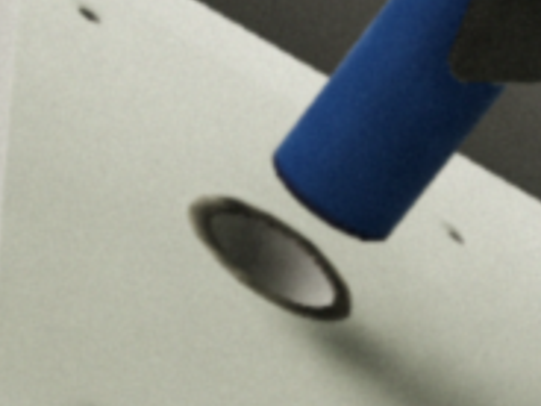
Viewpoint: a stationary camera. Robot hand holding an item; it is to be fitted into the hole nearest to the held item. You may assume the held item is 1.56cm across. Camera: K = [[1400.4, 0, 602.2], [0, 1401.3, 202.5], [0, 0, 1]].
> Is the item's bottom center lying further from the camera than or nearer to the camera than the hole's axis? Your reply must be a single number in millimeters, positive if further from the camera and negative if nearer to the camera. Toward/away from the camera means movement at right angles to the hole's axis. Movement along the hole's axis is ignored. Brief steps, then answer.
Bottom at x=329, y=197, hole at x=275, y=256
Gap along the axis ≈ 12.3 mm
Pushed straight in, it lands at x=266, y=279
Its miss has a component of 23.3 px nearer to the camera
Scale that way ≈ 3.46 px/mm
Offset = 23.3 / 3.46 = 6.7 mm
So: -6.7

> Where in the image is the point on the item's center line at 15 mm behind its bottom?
x=409, y=94

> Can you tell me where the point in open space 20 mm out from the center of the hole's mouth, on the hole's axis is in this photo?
x=374, y=126

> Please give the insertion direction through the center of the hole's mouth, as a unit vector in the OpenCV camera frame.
[-0.62, 0.75, 0.22]

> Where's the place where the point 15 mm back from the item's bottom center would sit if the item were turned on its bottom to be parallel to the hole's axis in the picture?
x=408, y=93
